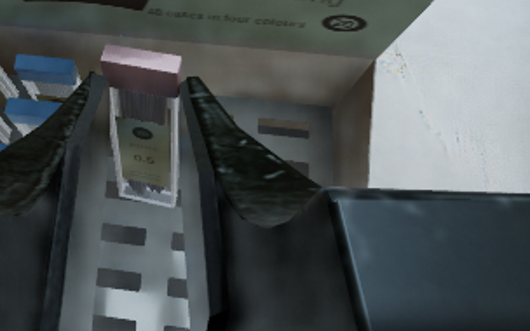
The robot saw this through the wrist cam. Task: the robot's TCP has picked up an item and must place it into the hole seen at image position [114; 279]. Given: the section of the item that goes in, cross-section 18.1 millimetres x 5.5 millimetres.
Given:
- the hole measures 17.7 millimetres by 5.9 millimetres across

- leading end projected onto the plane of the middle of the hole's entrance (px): [149, 201]
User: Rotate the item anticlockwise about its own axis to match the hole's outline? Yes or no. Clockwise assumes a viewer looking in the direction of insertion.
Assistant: yes
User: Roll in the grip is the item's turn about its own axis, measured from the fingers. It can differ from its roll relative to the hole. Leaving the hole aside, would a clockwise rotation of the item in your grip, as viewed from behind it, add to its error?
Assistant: Yes
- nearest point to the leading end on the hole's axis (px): [110, 276]
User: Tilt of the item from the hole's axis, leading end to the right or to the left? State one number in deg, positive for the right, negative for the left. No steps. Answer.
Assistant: 0
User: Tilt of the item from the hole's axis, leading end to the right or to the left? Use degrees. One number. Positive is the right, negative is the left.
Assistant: 0
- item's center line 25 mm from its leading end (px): [146, 158]
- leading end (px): [148, 195]
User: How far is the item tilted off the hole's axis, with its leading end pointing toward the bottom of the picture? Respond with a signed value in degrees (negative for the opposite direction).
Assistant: +15
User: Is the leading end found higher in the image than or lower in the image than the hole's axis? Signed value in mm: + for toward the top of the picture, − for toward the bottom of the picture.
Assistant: +24
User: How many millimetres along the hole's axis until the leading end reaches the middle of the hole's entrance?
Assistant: Can't tell exactly when looking along the axis: roughly 0 to 17 mm. A side view would help.
